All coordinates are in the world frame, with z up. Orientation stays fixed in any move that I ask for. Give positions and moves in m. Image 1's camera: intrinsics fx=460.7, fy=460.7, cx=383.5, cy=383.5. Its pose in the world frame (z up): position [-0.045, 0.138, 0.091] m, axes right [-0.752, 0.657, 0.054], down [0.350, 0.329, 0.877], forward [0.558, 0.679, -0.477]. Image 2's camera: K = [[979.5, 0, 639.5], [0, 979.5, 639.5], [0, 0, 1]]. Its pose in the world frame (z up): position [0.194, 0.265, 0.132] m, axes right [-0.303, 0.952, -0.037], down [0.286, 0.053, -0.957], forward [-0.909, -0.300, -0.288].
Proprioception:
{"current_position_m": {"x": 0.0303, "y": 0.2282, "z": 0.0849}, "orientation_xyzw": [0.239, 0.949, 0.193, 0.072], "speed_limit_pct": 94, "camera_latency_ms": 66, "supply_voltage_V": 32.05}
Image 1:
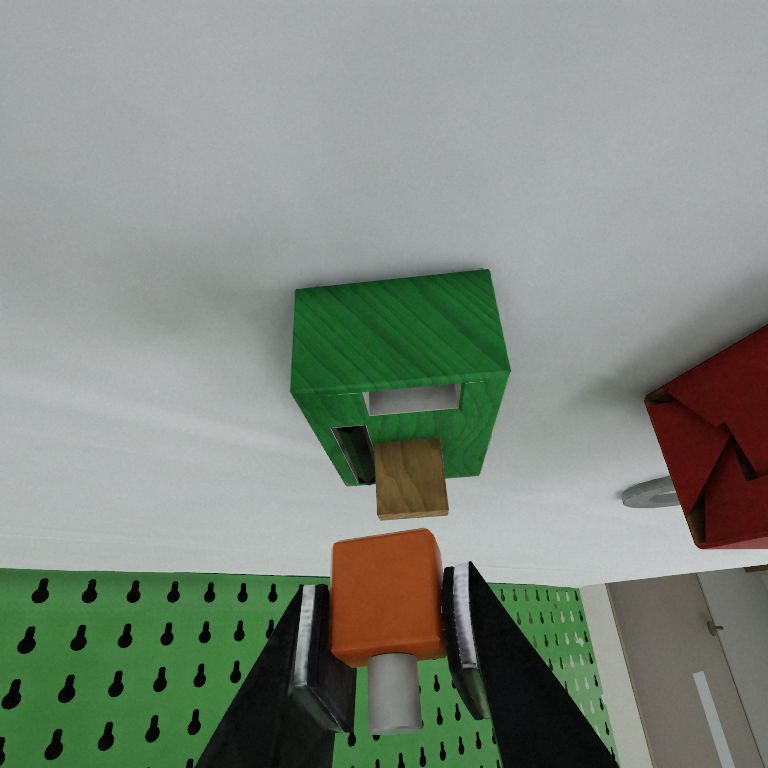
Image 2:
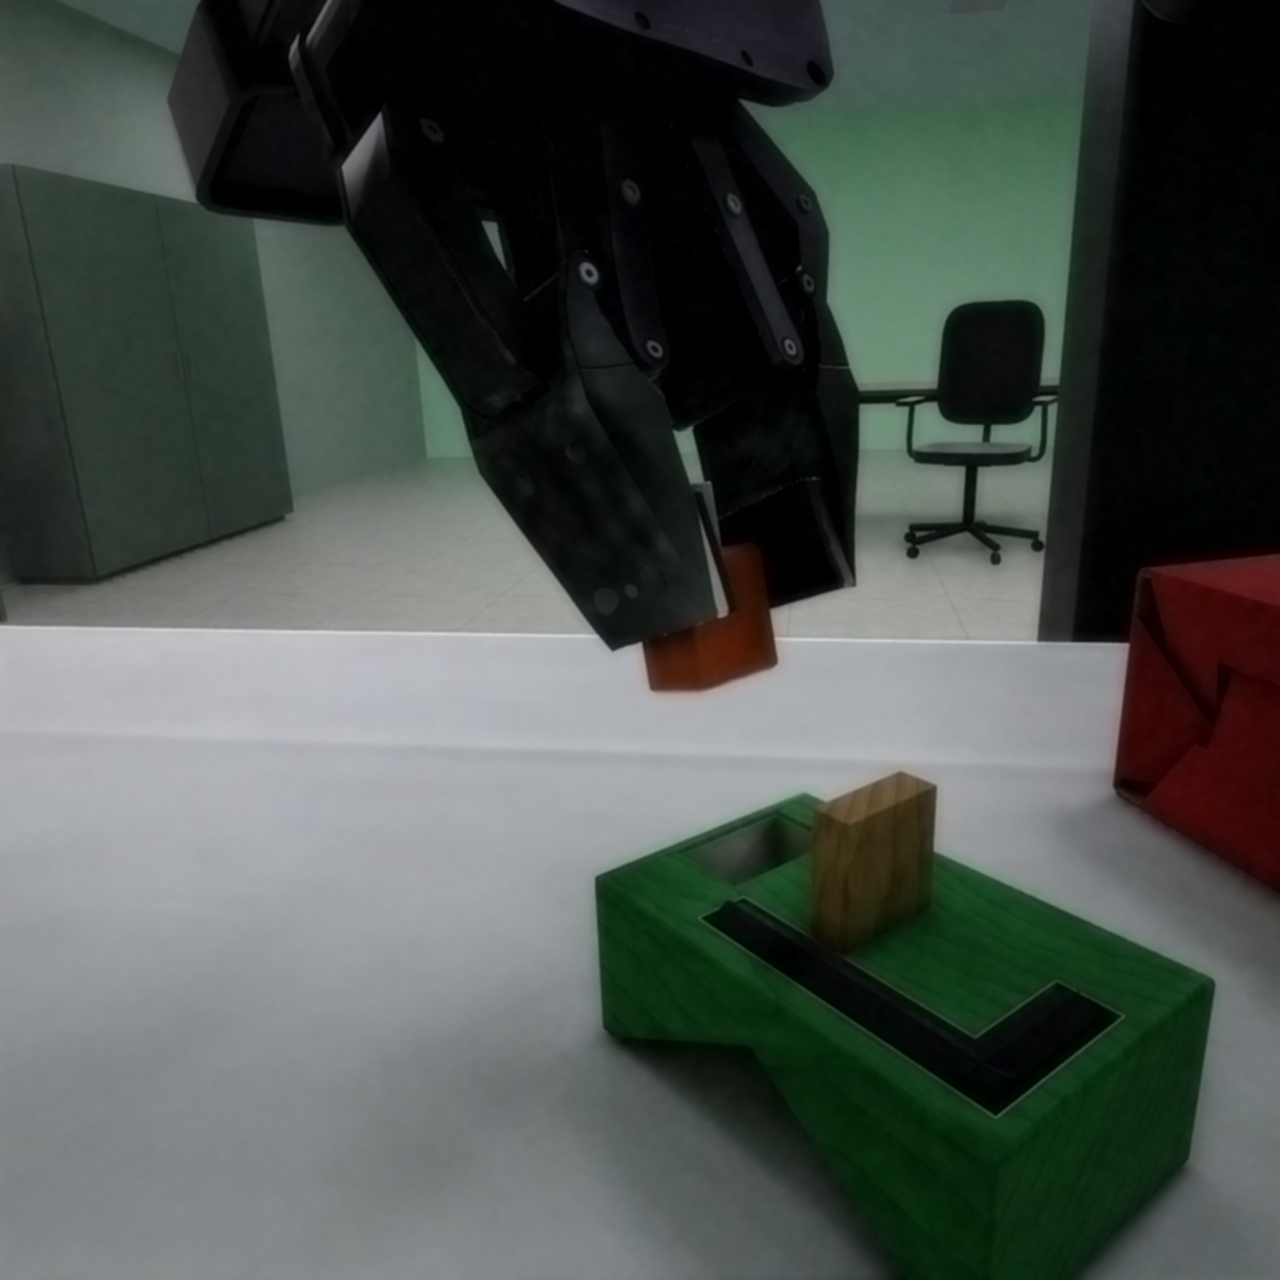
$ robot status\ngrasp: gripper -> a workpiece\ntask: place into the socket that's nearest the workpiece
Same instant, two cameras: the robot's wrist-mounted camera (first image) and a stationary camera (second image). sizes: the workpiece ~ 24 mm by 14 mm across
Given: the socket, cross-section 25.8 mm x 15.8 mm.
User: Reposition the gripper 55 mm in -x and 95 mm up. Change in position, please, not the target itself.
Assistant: {"x": -0.0550, "y": 0.0000, "z": 0.0950}
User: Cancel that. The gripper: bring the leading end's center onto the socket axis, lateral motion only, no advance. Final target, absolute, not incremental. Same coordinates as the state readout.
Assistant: {"x": 0.0231, "y": 0.2342, "z": 0.0849}
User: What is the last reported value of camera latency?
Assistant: 66 ms
